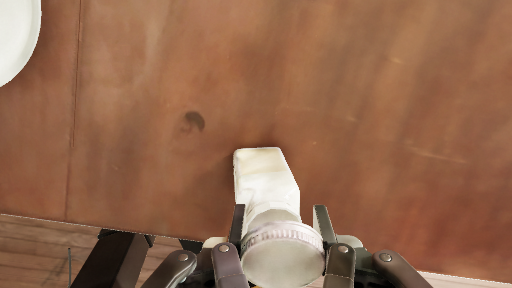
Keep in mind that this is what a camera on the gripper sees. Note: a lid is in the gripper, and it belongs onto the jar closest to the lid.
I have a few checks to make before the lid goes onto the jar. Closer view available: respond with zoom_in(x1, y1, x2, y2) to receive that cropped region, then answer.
zoom_in(190, 88, 390, 288)
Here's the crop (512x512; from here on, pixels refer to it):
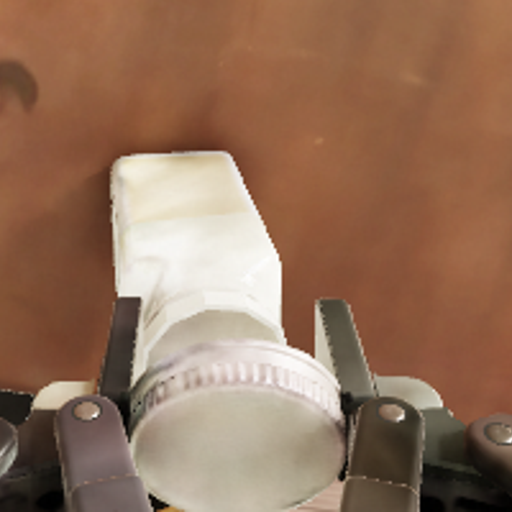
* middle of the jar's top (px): [215, 372]
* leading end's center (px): [234, 413]
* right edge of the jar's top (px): [290, 352]
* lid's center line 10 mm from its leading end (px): [237, 456]
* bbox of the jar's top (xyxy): [138, 303, 292, 436]
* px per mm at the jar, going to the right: 4.1
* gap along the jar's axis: 37 mm
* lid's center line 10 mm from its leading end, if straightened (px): [242, 445]
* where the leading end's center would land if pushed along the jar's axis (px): [209, 319]

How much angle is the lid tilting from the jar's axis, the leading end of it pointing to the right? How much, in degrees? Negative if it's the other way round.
9

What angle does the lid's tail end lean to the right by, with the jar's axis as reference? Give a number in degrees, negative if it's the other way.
-9

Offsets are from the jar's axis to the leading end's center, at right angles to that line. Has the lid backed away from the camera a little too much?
No

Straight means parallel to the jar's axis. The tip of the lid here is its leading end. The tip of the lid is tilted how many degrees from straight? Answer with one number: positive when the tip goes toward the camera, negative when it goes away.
+14°

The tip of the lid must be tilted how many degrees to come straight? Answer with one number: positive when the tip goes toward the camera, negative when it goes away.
-14°
